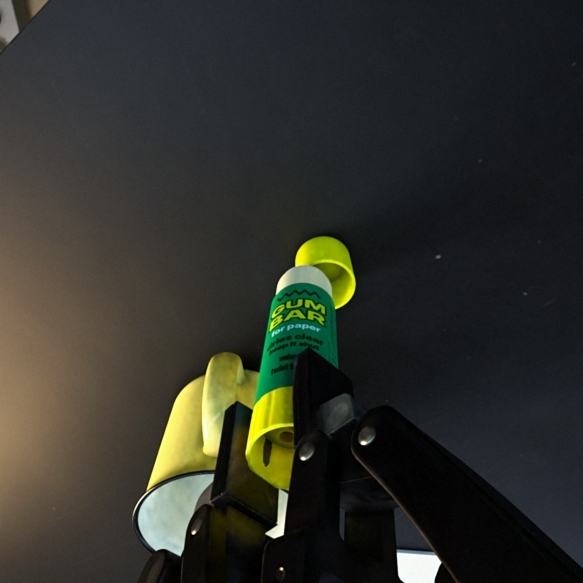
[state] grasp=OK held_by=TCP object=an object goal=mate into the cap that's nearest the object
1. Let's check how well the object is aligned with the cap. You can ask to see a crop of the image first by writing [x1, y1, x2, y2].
[210, 220, 380, 390]
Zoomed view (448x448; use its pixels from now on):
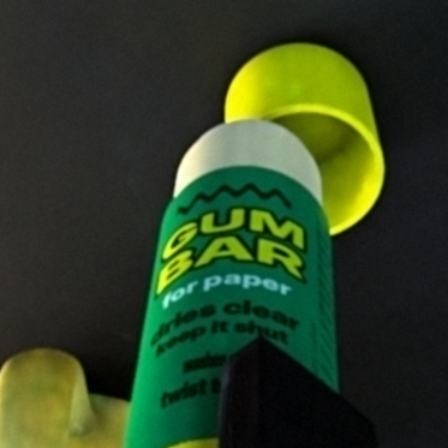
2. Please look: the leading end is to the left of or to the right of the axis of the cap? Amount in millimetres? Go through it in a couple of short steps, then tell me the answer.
Leading end at [249, 175], cap at [304, 174]
Gap along the axis ≈ 3.2 mm
Pushed straight in, it lands at [249, 166]
Its miss has a component of 54.6 px to the left
Scale that way ≈ 5.18 px/mm
Offset = 54.6 / 5.18 = 10.5 mm
Final answer: 10.5 mm left
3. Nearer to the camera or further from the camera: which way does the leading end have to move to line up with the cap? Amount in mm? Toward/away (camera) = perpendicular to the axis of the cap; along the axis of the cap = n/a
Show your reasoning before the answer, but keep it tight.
Leading end at [249, 175], cap at [304, 174]
Gap along the axis ≈ 3.2 mm
Pushed straight in, it lands at [249, 166]
Its miss has a component of 11.8 px nearer to the camera
Scale that way ≈ 4.43 px/mm
Offset = 11.8 / 4.43 = 2.7 mm
Final answer: 2.7 mm further
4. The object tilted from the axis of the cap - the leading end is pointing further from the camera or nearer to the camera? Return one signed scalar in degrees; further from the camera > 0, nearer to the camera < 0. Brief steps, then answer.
If it were straight, the object would be seen about 31° from end-on
It's seen about 29° from end-on
Its rear end leans 31 - 29 = 2° nearer to the camera, so its leading end points further from the camera
Final answer: 2
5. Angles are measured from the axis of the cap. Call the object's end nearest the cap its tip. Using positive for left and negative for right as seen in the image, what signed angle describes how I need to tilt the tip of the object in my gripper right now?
3°
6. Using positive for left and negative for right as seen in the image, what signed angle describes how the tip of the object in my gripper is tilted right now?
-3°
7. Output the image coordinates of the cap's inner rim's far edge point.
[308, 234]
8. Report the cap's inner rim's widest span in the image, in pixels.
143
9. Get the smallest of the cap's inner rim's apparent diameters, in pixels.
121
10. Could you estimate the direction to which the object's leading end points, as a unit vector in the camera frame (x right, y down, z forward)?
[0.05, -0.49, 0.87]
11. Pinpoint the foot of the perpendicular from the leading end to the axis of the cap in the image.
[305, 183]
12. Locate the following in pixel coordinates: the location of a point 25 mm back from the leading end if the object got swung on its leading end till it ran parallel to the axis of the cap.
[252, 249]
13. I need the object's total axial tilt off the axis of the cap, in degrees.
4
